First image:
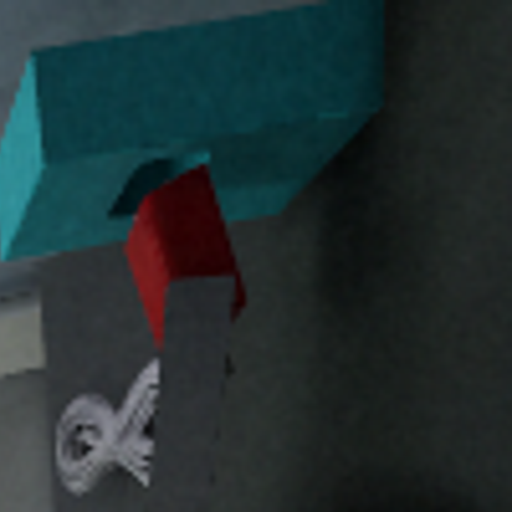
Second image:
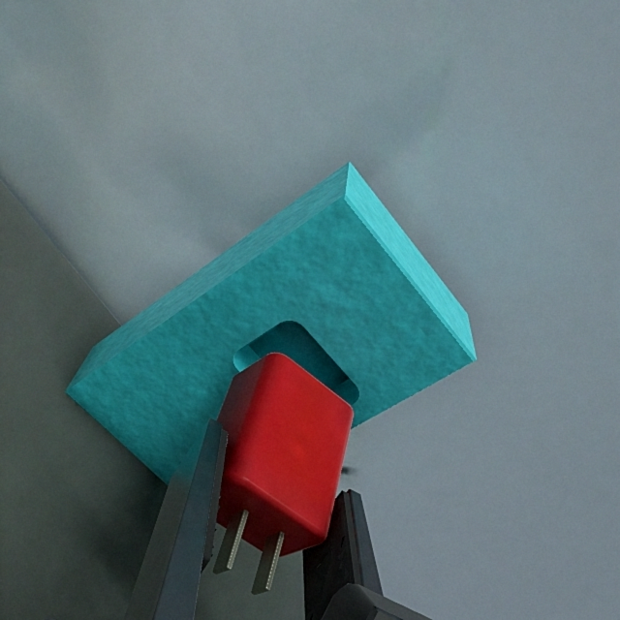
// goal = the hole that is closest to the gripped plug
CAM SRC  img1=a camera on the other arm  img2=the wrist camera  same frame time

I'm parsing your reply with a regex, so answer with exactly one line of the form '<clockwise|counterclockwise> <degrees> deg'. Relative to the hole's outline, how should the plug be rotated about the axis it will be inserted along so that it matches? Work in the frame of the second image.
clockwise 7 deg
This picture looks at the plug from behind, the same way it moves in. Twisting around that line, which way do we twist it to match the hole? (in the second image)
Clockwise.
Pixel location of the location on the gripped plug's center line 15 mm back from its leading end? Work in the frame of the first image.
[176, 250]
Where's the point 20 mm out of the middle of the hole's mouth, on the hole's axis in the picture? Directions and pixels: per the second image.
[289, 415]
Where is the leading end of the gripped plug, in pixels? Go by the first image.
[162, 206]
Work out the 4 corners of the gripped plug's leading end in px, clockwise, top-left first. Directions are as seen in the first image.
[141, 195], [209, 155], [181, 216], [121, 250]
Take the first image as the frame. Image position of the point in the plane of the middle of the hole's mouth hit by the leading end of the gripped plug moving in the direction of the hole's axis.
[161, 184]
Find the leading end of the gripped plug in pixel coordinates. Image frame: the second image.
[293, 393]
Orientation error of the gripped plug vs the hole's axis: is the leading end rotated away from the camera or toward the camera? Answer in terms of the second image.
Toward
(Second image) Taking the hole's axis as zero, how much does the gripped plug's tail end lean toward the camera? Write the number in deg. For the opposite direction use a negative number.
-15
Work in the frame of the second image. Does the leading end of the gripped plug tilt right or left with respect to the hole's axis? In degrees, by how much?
5 degrees right
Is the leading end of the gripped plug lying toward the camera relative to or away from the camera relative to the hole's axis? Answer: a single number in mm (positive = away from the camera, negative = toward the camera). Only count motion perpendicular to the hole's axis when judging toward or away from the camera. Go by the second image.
1.8
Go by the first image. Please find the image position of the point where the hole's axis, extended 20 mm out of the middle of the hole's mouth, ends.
[160, 253]
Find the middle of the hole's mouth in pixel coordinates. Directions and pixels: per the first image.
[156, 186]
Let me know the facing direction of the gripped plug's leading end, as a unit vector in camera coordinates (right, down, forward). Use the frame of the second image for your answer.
[0.21, -0.68, 0.70]
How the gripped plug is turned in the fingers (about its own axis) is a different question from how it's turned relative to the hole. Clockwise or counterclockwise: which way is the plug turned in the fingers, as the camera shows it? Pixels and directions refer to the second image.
clockwise
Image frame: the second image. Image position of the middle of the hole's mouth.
[296, 377]
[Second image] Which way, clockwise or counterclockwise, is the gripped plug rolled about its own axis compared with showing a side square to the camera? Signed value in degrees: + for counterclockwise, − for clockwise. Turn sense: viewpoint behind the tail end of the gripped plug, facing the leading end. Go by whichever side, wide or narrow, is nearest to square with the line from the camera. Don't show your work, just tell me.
-31
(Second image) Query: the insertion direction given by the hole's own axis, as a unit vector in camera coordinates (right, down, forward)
[0.09, -0.50, 0.86]
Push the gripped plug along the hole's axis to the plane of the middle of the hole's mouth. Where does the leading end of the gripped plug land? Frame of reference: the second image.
[295, 381]
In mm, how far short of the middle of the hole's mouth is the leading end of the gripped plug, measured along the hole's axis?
6.4 mm
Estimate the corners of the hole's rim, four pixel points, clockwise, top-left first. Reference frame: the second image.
[226, 357], [292, 314], [366, 396], [300, 434]
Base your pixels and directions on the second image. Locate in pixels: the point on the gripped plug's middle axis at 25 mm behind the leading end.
[274, 457]
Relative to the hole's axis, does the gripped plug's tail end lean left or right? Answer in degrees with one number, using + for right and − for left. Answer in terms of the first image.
16
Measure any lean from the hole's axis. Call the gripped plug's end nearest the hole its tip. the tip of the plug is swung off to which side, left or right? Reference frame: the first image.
left
